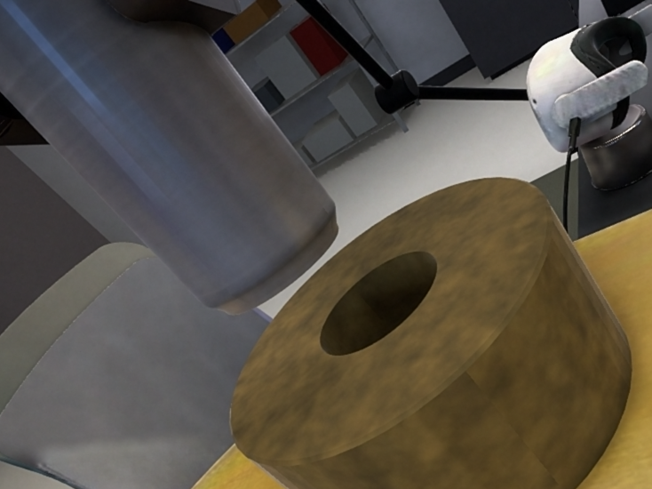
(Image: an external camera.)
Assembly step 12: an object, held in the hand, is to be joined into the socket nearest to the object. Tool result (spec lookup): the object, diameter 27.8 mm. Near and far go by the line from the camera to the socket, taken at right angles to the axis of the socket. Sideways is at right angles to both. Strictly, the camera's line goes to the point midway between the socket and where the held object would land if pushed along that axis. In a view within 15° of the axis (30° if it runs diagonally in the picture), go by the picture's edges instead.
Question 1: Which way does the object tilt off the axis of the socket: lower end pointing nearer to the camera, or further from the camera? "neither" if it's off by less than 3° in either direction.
nearer
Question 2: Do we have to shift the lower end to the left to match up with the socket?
no
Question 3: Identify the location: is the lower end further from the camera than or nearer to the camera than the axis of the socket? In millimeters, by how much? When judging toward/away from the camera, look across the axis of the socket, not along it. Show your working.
Lower end at (282, 268), socket at (376, 301)
Gap along the axis ≈ 19.8 mm
Pushed straight in, it lands at (354, 344)
Its miss has a component of 17.9 px nearer to the camera
Scale that way ≈ 2.21 px/mm
Offset = 17.9 / 2.21 = 8.1 mm
Answer: nearer, 8.1 mm
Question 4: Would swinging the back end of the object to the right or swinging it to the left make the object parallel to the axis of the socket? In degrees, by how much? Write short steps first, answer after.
Lower end at (282, 268)
30 mm back along its center line: (153, 114)
If it were straight, that would be at (145, 120)
The difference has a component of 9.4 px to the right
At about 6.77 px/mm, that's 9.4 / 6.77 = 1.4 mm
Its back end leans asin(1.4 / 30) = 3° that way, so its lower end points to the left
Answer: left, 3°
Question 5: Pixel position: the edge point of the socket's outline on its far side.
(357, 281)
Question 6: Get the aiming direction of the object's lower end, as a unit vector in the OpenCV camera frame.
[0.53, 0.72, 0.45]
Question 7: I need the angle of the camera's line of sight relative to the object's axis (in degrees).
77°
